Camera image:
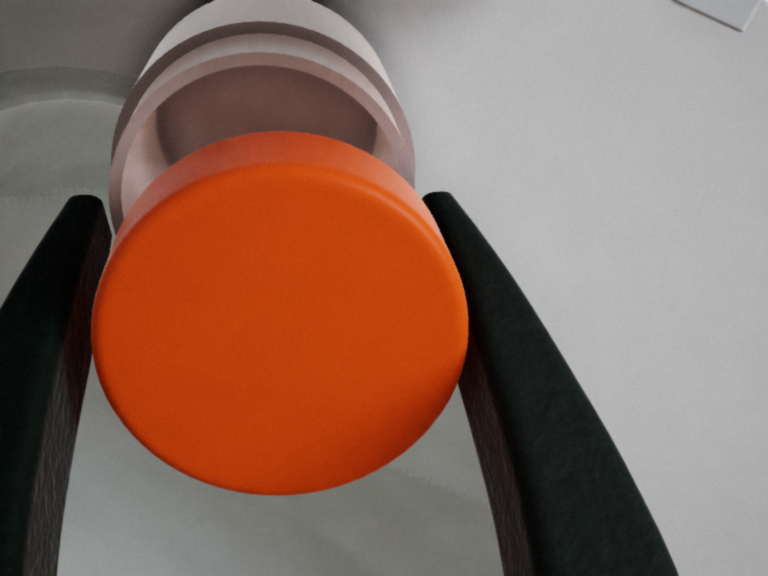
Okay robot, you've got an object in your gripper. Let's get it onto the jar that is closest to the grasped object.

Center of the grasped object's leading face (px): (282, 295)
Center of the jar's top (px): (264, 205)
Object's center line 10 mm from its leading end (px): (283, 324)
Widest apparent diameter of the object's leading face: 342 px
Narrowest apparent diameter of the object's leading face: 305 px
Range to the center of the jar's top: 15.6 cm
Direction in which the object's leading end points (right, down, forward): [-0.12, -0.43, 0.89]
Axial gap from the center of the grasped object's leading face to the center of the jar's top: 10.1 mm
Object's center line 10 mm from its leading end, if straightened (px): (282, 324)
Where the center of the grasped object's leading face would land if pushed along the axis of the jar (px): (282, 269)
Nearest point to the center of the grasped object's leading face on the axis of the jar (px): (263, 228)

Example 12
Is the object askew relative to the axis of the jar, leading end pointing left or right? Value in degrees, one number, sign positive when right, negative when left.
-1

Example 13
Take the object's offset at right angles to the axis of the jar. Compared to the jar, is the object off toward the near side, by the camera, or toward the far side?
Toward the far side, 11.6 mm.

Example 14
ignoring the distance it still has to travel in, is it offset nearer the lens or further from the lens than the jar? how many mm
further from the lens, 11.6 mm
